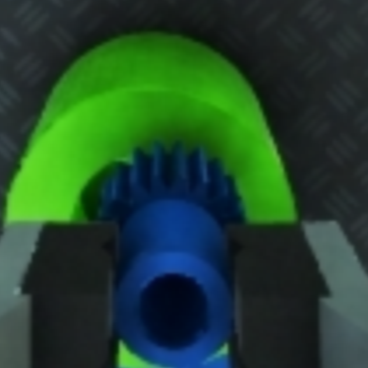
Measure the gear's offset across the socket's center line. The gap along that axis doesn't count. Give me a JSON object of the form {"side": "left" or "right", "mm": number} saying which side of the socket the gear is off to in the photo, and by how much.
{"side": "right", "mm": 3.3}

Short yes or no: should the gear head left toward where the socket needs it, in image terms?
Yes

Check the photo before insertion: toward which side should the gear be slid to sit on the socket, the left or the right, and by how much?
The left, 3.3 mm

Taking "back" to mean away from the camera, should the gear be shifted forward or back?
back

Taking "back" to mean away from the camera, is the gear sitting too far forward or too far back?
too far forward
